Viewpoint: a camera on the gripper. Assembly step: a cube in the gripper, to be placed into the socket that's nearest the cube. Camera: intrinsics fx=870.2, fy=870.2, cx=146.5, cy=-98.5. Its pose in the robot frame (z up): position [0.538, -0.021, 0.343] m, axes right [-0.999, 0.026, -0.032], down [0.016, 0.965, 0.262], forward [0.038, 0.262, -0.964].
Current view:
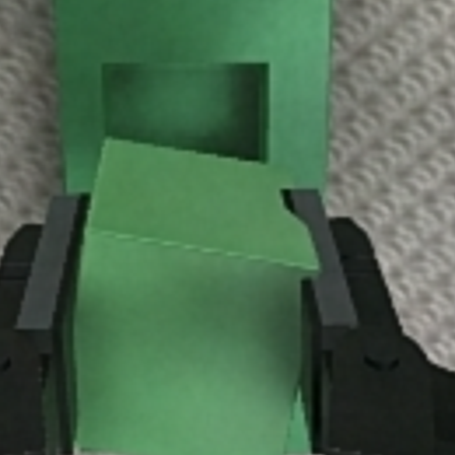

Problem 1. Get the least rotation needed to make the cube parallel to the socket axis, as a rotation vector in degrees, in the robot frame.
[-8, 0, 0]
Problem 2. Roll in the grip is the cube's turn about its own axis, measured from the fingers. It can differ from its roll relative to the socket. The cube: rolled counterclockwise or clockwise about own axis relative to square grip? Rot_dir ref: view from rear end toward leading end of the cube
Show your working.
Across its leading end, its midline runs from [91, 223] to [276, 254]
Square in the fingers, that would run from [91, 241] to [277, 237]
So it's rolled about 11° clockwise
=> Clockwise
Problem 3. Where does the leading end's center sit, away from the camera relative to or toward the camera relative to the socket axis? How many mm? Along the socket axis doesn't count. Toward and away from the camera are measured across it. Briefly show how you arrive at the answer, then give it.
Leading end at [183, 239], socket at [185, 137]
Gap along the axis ≈ 34.0 mm
Pushed straight in, it lands at [182, 145]
Its miss has a component of 8.1 px away from the camera
Scale that way ≈ 3.87 px/mm
Offset = 8.1 / 3.87 = 2.1 mm
=> Away, 2.1 mm
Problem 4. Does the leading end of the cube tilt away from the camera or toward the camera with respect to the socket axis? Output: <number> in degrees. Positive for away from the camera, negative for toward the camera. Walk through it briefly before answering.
If it were straight, the cube would be seen about 36° from end-on
It's seen about 28° from end-on
Its rear end leans 36 - 28 = 8° toward the camera, so its leading end points away from the camera
=> 8
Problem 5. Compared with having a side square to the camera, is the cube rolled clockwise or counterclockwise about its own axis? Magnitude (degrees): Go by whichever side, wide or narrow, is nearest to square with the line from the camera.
Clockwise, 9 degrees
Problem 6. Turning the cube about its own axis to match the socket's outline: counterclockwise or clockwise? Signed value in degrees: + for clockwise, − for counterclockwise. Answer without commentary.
-10
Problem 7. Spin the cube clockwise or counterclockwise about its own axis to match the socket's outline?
Counterclockwise
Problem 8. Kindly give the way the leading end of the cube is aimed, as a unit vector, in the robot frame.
[0.00, 0.14, -0.99]
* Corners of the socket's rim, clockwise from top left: [100, 63], [268, 61], [267, 208], [107, 209]
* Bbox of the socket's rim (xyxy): [100, 61, 268, 209]
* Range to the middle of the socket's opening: 20.8 cm
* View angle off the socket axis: 30 degrees
